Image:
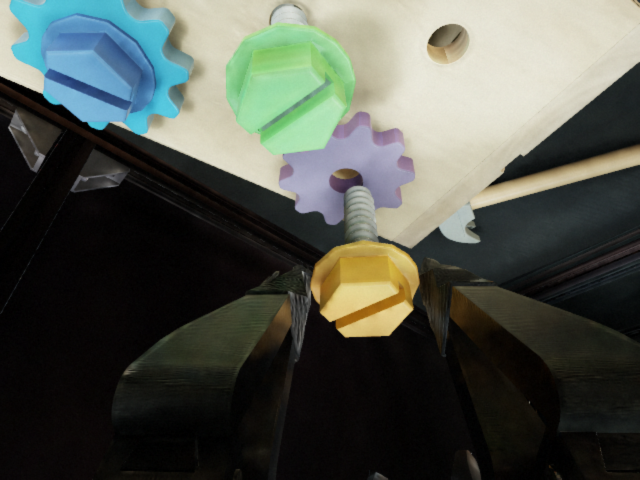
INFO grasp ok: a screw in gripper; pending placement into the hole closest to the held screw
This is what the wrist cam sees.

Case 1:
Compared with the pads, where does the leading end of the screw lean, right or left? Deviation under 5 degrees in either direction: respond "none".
none

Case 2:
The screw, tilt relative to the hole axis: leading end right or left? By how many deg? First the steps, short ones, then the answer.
Leading end at [357, 196]
50 mm back along its center line: [363, 287]
If it were straight, that would be at [361, 305]
The difference has a component of 2.0 px right
At about 3.18 px/mm, that's 2.0 / 3.18 = 0.6 mm
Its rear end leans asin(0.6 / 50) = 1° that way, so its leading end points left
So: 1 degree left

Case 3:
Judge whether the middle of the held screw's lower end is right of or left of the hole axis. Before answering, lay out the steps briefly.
Leading end at [357, 196], hole at [345, 181]
Gap along the axis ≈ 4.9 mm
Pushed straight in, it lands at [357, 187]
Its miss has a component of 11.1 px right
Scale that way ≈ 2.51 px/mm
Offset = 11.1 / 2.51 = 4.4 mm
So: right

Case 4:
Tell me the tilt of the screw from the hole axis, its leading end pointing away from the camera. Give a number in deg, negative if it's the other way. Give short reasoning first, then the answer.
Leading end at [357, 196]
50 mm back along its center line: [363, 287]
If it were straight, that would be at [361, 305]
The difference has a component of 15.7 px closer to the camera
At about 1.71 px/mm, that's 15.7 / 1.71 = 9.2 mm
Its rear end leans asin(9.2 / 50) = 11° that way, so its leading end points farther from the camera
So: 11

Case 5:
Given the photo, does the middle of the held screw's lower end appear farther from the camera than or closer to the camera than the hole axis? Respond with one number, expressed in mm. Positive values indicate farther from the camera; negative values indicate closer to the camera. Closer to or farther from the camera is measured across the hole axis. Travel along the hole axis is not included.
3.6

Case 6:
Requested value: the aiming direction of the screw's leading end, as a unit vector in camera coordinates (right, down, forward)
[0.03, -0.64, 0.77]

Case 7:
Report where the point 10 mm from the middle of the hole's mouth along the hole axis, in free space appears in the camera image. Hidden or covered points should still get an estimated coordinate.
[346, 199]

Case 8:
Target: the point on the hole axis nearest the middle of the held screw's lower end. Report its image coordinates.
[346, 190]
